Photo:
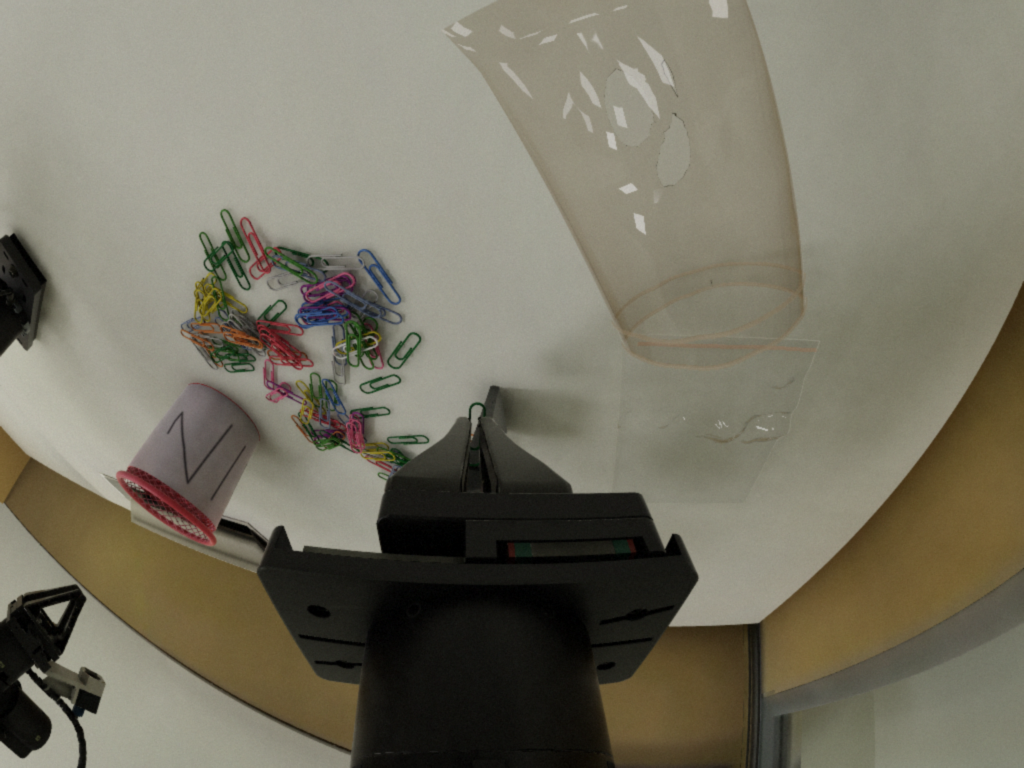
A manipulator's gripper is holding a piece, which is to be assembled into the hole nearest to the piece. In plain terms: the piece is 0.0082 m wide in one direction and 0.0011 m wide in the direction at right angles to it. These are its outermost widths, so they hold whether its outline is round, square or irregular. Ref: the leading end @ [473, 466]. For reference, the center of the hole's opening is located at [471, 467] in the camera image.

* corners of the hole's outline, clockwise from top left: [462, 464], [482, 466], [481, 471], [460, 468]
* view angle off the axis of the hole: 36 deg

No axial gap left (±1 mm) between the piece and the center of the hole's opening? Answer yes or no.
yes
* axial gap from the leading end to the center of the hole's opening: 0.5 mm
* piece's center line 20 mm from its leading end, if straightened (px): [465, 438]
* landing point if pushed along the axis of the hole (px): [473, 466]

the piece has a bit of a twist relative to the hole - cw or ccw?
ccw

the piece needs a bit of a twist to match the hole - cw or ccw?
cw

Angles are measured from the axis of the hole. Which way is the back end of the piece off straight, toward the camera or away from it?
Away from the camera, by 18°.

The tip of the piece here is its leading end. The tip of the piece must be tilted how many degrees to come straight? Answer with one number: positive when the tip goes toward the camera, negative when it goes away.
-18°

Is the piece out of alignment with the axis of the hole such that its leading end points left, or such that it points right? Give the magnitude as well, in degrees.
16 deg left

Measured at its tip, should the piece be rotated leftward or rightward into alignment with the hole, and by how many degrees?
Rightward, 16°
